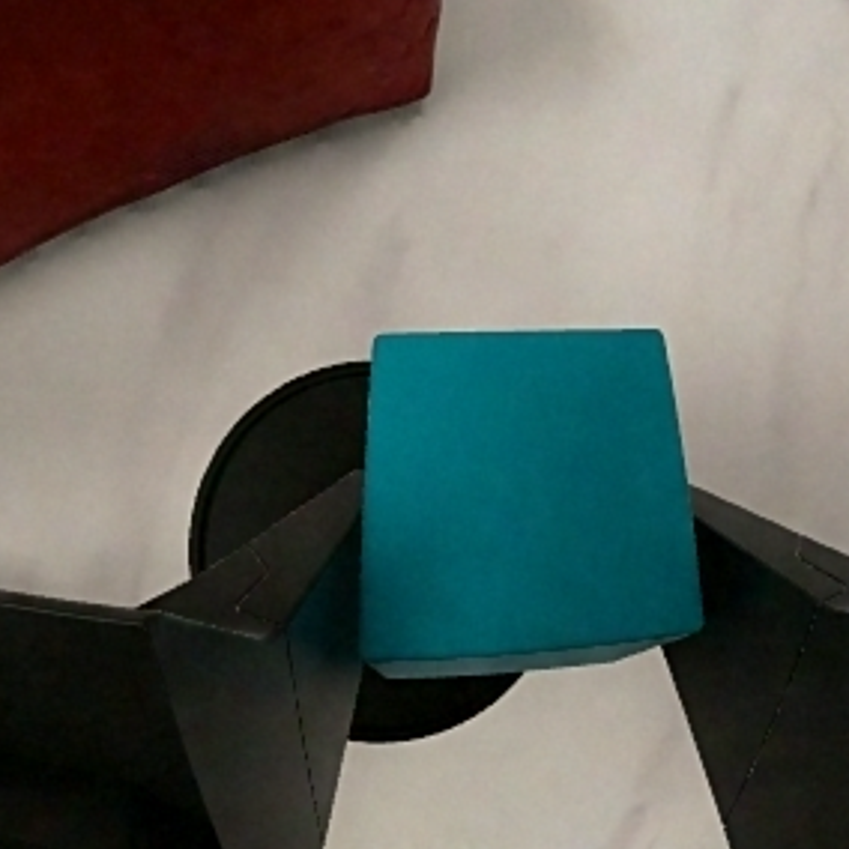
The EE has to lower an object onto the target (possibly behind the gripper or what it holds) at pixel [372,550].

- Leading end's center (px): x=501, y=554
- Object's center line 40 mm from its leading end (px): x=540, y=474
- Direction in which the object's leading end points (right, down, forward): [-0.03, 0.48, 0.87]

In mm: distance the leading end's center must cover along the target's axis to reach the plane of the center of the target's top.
Can't tell exactly from nearly end-on: roughly 20 to 36 mm. A side view would settle it.
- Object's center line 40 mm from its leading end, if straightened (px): x=539, y=565
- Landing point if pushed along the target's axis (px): x=484, y=549

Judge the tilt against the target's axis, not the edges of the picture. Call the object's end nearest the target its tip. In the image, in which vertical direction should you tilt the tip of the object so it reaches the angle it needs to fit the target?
Up

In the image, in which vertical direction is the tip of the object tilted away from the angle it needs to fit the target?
Down
